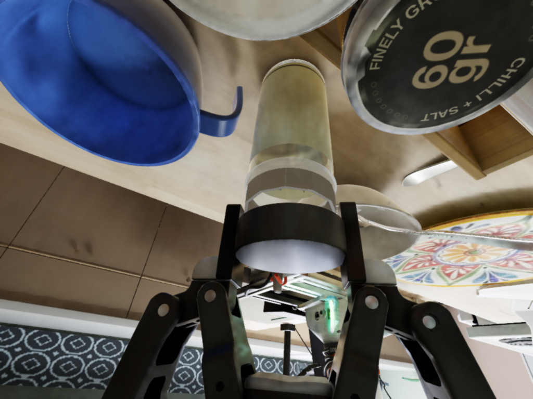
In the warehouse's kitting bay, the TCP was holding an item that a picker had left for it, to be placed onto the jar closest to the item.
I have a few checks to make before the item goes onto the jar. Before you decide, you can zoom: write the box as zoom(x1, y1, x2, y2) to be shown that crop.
zoom(210, 130, 390, 310)
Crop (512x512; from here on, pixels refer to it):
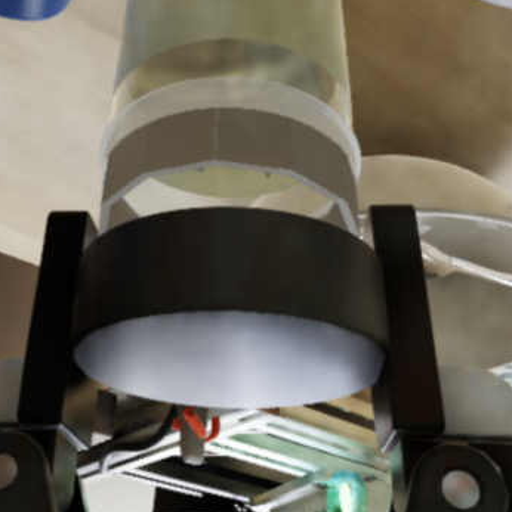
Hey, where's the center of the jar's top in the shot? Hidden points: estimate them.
(225, 239)
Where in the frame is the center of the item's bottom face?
(228, 280)
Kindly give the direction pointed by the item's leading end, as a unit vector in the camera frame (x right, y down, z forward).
[0.06, -0.86, 0.50]
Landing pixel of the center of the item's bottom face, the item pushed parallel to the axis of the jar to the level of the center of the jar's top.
(229, 245)
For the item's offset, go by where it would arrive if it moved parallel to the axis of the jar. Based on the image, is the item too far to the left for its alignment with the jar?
No
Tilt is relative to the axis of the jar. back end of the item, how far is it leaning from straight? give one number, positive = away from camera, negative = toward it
+4°
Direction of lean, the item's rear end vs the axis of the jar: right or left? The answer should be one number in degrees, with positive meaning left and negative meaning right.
-1
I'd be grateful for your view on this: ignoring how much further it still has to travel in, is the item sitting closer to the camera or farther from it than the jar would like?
farther
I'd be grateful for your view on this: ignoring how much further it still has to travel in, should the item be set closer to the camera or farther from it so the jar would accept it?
closer
